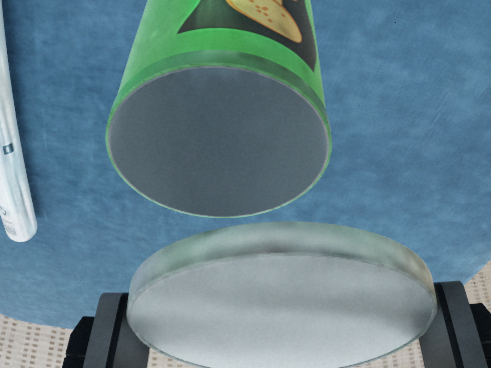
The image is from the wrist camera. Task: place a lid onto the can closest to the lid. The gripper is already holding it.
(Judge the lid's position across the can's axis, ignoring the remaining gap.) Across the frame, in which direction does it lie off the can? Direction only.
right
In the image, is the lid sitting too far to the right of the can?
Yes
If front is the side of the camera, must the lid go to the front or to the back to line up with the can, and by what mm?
To the back, 5 mm.
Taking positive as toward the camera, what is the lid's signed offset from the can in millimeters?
+5 mm
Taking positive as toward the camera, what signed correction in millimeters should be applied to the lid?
-5 mm
